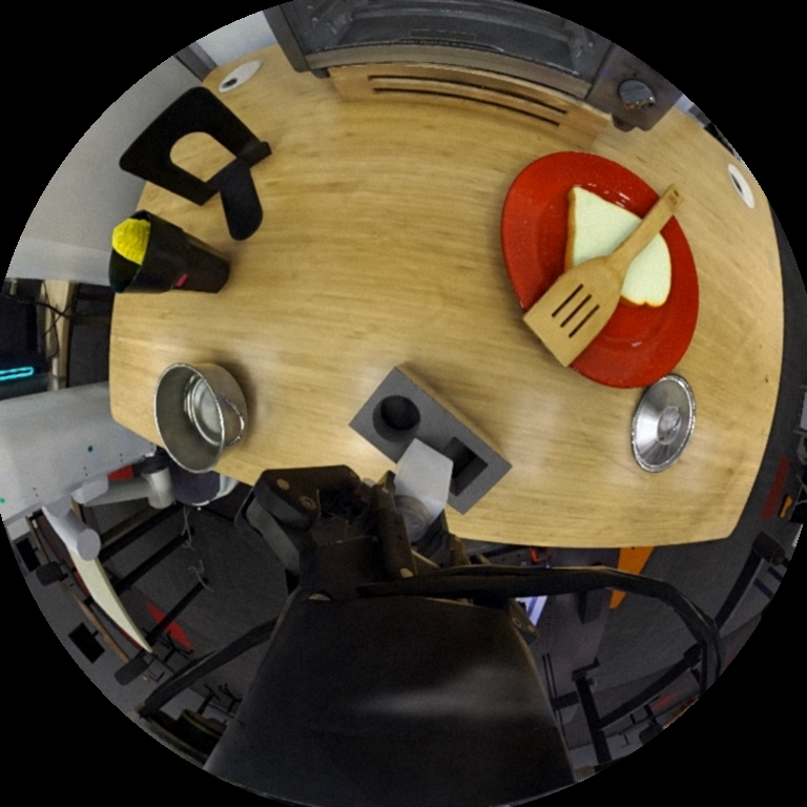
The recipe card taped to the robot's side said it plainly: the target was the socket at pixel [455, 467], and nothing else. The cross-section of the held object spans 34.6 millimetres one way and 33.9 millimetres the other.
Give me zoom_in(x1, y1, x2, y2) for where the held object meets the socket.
zoom_in(290, 360, 520, 590)
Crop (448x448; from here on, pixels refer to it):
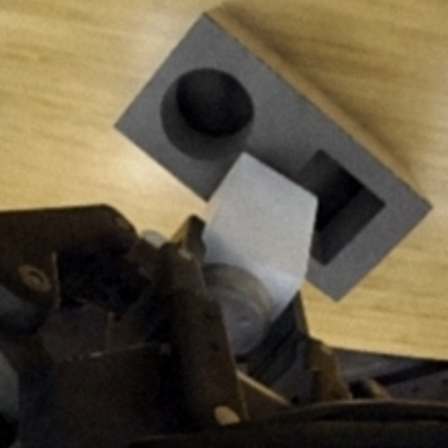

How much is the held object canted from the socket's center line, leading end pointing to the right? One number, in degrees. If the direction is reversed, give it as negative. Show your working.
Leading end at (258, 205)
50 mm back along its center line: (230, 286)
If it were straight, that would be at (251, 268)
The difference has a component of 21.8 px to the left
At about 3.19 px/mm, that's 21.8 / 3.19 = 6.8 mm
Its rear end leans asin(6.8 / 50) = 8° that way, so its leading end points to the right
=> 8

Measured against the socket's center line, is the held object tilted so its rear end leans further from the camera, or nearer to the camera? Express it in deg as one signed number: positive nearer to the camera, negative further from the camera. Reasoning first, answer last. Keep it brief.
Leading end at (258, 205)
50 mm back along its center line: (230, 286)
If it were straight, that would be at (251, 268)
The difference has a component of 20.1 px further from the camera
At about 2.74 px/mm, that's 20.1 / 2.74 = 7.3 mm
Its rear end leans asin(7.3 / 50) = 8° that way, so its leading end points nearer to the camera
=> -8

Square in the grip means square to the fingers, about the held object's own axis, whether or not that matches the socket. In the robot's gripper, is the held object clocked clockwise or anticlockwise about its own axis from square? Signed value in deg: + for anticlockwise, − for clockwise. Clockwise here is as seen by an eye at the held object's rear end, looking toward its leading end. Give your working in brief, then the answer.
Across its leading end, its midline runs from (221, 183) to (294, 227)
Square in the fingers, that would run from (224, 179) to (291, 231)
So it's rolled about 7° anticlockwise
=> 7

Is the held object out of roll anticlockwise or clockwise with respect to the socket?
anticlockwise

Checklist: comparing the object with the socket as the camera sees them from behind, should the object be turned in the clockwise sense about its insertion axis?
Yes

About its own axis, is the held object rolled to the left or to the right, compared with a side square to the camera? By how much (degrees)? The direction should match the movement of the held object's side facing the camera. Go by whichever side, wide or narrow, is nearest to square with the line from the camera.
right, 16°

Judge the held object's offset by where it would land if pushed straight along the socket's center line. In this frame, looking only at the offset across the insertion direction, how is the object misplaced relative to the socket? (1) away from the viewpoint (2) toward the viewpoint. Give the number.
2

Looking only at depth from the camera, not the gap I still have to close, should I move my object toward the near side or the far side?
Toward the far side.

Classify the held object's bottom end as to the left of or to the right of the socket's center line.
left

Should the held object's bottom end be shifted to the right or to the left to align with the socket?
right
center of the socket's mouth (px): (322, 210)
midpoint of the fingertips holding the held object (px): (226, 273)
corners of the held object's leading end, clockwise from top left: (243, 150), (318, 197), (271, 255), (200, 212)
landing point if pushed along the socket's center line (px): (259, 196)
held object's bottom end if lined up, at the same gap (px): (324, 219)
